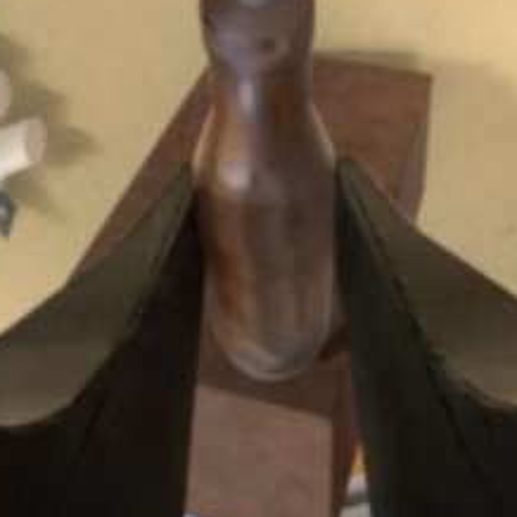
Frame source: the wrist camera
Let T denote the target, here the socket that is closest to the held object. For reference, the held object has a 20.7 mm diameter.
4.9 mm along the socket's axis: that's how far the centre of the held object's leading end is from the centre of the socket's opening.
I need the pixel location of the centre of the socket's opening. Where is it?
[282, 296]

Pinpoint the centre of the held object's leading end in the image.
[272, 334]

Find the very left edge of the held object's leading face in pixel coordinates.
[222, 337]

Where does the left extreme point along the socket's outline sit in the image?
[227, 299]

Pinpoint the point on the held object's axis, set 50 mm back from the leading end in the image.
[265, 166]

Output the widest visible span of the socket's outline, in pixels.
109 px

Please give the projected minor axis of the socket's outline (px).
87 px

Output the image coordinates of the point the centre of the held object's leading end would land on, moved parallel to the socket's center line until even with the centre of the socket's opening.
[273, 352]

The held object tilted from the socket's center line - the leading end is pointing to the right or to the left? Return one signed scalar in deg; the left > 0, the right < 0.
0

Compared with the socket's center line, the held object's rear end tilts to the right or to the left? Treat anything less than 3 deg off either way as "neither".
neither

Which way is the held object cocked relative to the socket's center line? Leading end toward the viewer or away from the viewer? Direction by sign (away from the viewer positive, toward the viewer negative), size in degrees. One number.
11

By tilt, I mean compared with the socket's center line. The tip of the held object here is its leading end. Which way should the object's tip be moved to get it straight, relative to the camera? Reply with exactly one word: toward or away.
toward

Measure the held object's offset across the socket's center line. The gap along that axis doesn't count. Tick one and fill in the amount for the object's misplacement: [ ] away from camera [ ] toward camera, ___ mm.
Toward camera, 12.7 mm
